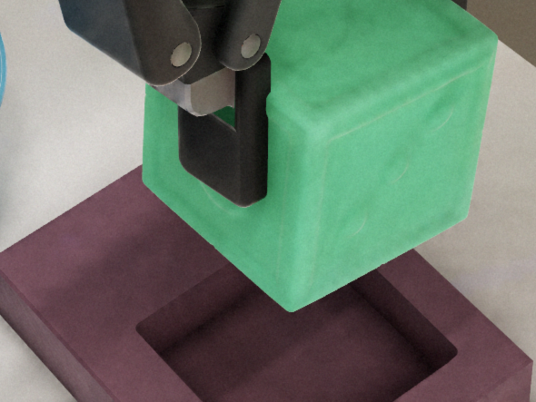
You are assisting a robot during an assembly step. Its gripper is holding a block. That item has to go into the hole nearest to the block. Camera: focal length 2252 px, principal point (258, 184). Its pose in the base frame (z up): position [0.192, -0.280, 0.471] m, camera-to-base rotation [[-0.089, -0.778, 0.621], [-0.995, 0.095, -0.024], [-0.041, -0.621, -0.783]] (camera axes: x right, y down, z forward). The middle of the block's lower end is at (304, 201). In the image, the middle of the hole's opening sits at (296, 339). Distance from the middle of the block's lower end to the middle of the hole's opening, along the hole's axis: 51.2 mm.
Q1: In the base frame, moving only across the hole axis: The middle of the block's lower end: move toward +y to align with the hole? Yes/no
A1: Yes

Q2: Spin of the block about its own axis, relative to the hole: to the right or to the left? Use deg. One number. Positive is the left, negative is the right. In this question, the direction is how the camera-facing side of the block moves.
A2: -0.8

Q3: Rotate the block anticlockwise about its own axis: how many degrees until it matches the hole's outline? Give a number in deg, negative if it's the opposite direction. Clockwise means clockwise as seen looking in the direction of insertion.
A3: -0.8

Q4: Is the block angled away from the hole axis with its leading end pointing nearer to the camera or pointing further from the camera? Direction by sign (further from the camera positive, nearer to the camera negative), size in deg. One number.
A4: -10.2

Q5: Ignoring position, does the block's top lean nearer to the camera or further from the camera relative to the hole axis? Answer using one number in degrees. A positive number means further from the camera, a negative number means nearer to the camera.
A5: 10.2

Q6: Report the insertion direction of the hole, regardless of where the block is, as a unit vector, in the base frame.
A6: [0.00, 0.00, -1.00]

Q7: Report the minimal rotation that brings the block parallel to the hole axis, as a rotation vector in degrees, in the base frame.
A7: [-6, -10, 0]

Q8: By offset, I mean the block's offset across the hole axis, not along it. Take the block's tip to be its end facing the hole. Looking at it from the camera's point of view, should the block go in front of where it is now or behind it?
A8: front

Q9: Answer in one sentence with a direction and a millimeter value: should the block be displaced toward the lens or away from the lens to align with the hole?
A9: It should be displaced 2.5 mm toward the lens.

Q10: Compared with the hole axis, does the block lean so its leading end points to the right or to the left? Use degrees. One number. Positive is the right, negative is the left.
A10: -5.5

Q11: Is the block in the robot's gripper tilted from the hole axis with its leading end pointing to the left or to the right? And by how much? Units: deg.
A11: 5.5° left

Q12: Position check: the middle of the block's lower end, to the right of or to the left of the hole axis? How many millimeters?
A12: 3.3 mm right

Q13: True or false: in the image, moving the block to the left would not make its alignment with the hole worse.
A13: True
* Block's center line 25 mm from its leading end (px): (311, 117)
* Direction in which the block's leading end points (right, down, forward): [-0.05, 0.75, 0.66]
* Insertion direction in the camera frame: [0.04, 0.62, 0.78]
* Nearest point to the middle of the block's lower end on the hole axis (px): (289, 211)
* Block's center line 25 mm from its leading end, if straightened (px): (301, 131)
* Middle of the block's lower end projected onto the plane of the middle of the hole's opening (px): (309, 330)
